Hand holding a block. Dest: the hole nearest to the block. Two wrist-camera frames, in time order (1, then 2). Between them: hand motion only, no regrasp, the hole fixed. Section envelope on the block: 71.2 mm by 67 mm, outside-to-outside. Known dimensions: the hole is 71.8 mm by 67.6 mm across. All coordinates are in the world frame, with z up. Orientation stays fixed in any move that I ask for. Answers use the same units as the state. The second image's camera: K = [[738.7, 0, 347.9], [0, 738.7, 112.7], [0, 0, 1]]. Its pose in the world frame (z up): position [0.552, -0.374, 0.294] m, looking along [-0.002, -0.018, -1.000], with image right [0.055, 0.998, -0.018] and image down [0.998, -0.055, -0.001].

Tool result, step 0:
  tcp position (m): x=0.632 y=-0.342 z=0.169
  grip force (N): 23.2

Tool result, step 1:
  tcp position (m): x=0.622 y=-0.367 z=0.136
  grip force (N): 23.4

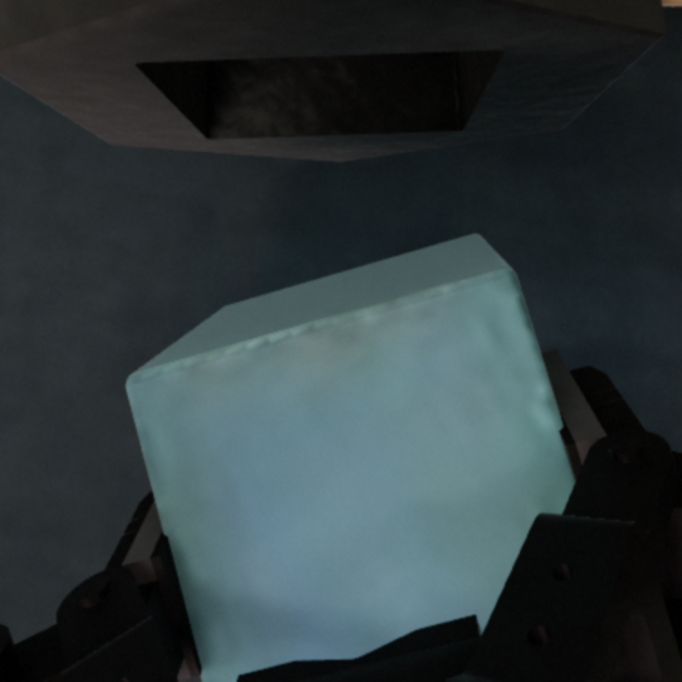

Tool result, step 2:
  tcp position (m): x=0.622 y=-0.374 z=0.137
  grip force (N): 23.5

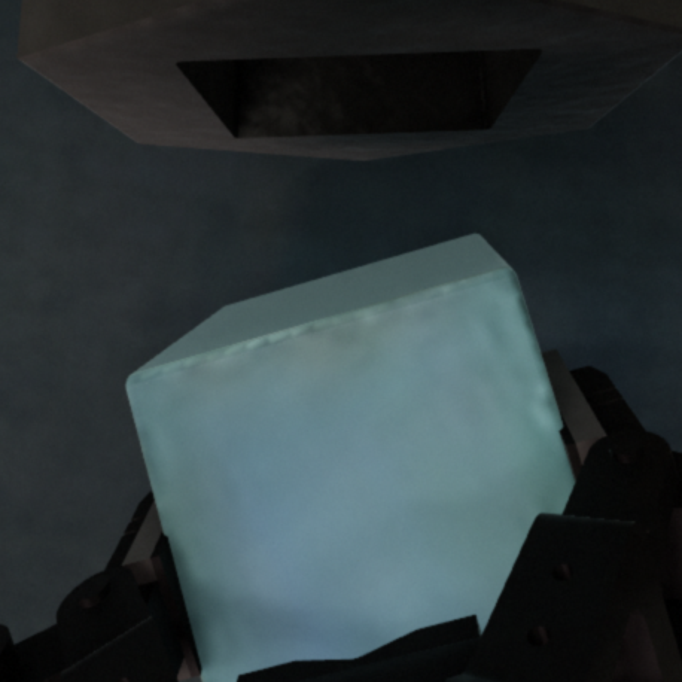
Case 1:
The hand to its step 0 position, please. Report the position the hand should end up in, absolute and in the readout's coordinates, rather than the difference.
x=0.632 y=-0.342 z=0.169
